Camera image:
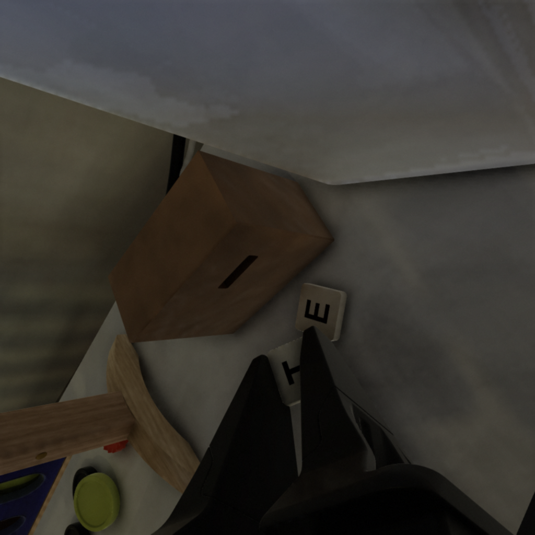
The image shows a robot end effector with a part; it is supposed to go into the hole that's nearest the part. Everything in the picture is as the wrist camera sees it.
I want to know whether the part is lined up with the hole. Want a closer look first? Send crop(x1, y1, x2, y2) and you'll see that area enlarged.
crop(170, 230, 370, 430)
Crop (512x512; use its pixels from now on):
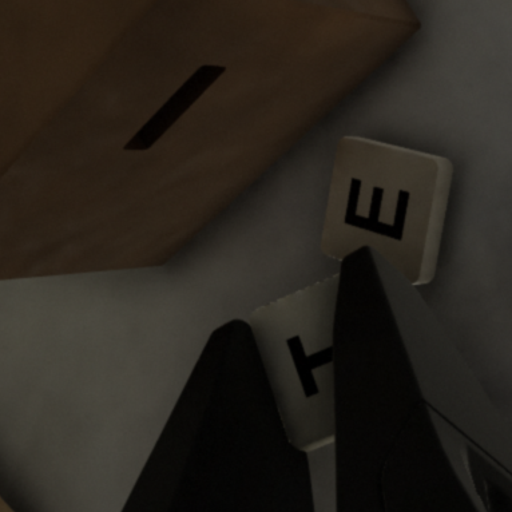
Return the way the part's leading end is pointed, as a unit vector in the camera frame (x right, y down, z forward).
[-0.31, -0.84, 0.45]
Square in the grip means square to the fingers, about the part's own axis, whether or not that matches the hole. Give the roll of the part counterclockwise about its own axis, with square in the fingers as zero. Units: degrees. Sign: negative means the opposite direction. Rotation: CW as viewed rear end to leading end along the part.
-18
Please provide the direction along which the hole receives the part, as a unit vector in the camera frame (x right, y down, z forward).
[-0.43, -0.79, 0.43]
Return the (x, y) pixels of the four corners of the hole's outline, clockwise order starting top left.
(201, 64), (228, 67), (147, 150), (120, 149)
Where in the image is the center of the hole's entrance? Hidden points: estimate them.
(173, 109)
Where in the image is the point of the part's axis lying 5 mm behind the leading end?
(326, 322)
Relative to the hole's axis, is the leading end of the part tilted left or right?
Right
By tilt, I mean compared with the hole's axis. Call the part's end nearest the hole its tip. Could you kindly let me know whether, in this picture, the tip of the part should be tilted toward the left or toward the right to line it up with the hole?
The tip should be tilted toward the left.
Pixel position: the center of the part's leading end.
(313, 288)
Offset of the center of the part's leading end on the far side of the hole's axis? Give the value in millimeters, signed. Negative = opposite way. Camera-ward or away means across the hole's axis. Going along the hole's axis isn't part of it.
6.1
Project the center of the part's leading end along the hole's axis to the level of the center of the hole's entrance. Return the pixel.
(219, 106)
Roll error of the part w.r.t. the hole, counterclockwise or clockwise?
Clockwise
